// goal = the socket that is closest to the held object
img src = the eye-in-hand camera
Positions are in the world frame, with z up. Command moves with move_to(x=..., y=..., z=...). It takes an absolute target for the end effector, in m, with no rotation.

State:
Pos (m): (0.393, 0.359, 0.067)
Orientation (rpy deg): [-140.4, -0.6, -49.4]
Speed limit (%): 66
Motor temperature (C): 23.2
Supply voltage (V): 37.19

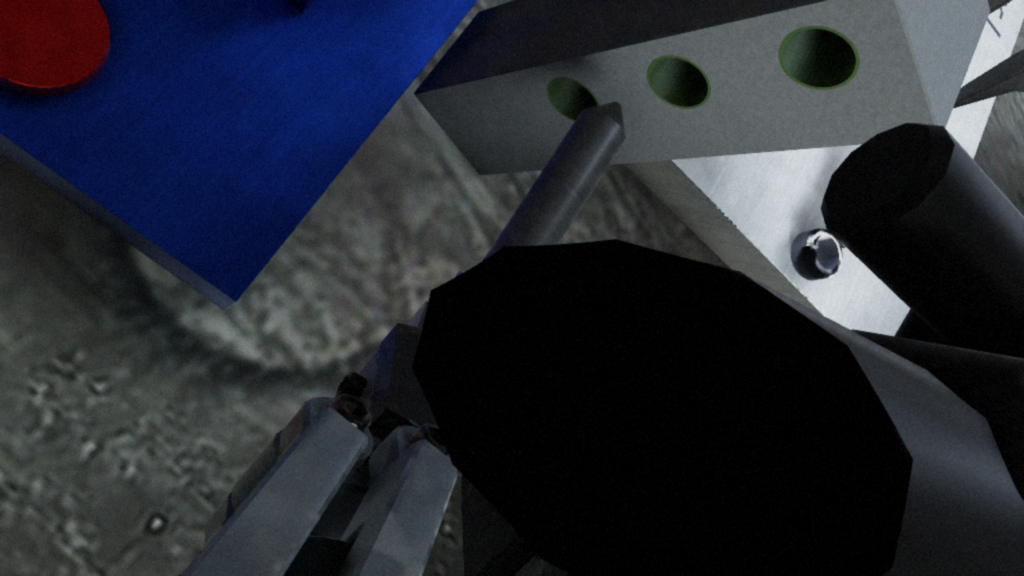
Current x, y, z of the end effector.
(0.393, 0.359, 0.067)
